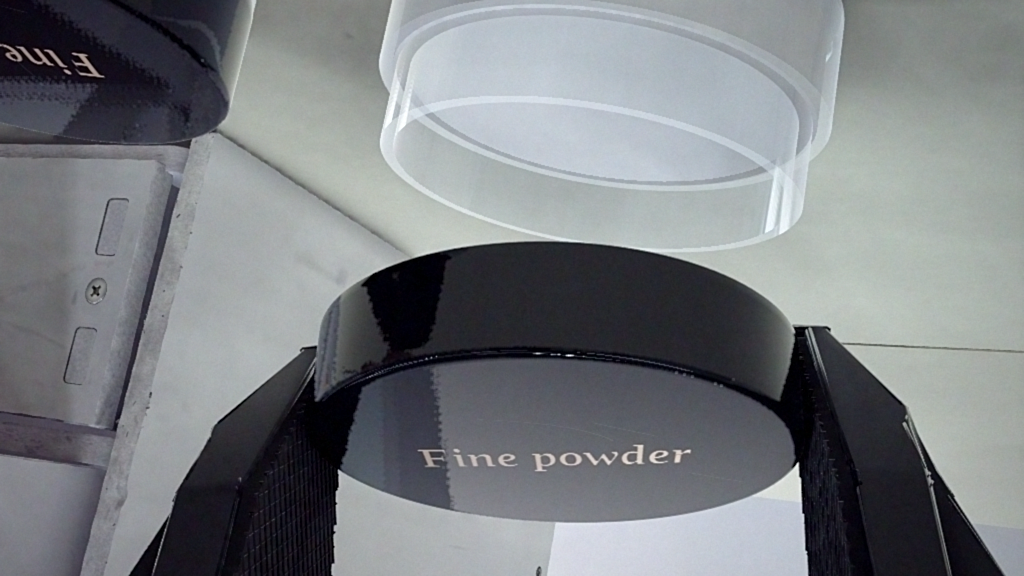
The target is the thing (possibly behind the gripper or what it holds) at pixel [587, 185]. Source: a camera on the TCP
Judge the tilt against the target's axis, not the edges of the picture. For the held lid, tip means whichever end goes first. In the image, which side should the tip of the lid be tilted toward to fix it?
Right

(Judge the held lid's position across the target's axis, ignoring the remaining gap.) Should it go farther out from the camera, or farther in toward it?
Farther in toward the camera, 1 mm.

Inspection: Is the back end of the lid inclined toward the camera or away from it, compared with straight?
The back end is inclined 13.7° toward the camera.
